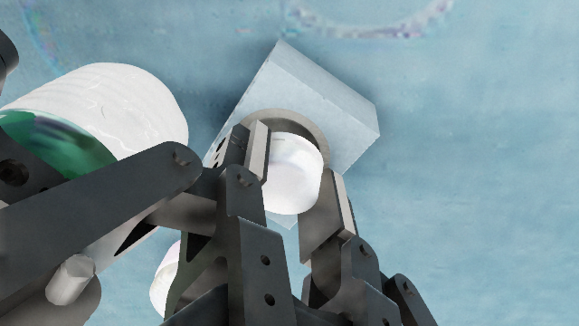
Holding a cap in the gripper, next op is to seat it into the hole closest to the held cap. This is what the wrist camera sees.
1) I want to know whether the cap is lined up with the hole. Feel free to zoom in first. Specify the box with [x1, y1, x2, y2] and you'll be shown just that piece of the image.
[190, 50, 380, 240]
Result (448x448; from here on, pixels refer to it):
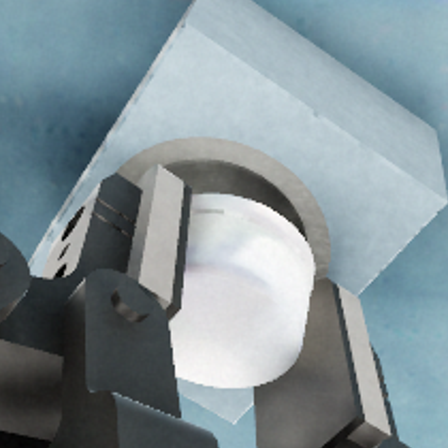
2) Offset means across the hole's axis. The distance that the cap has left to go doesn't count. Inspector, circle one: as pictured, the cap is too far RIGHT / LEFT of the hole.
Right
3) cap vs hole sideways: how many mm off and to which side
3.7 mm, right
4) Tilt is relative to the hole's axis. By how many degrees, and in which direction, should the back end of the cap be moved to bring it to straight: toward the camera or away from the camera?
12.4°, toward the camera
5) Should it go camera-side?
No.
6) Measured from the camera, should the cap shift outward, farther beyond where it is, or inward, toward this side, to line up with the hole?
Outward
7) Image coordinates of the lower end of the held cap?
(230, 254)
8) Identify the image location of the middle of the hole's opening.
(211, 245)
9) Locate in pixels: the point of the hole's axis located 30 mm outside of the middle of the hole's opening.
(183, 348)
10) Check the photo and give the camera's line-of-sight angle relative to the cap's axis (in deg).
45.9°
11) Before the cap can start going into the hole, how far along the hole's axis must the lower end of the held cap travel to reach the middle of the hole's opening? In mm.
4.7 mm
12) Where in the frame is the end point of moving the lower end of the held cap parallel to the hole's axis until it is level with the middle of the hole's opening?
(233, 240)
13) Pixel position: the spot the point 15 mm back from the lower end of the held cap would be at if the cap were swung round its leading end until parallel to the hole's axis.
(219, 303)
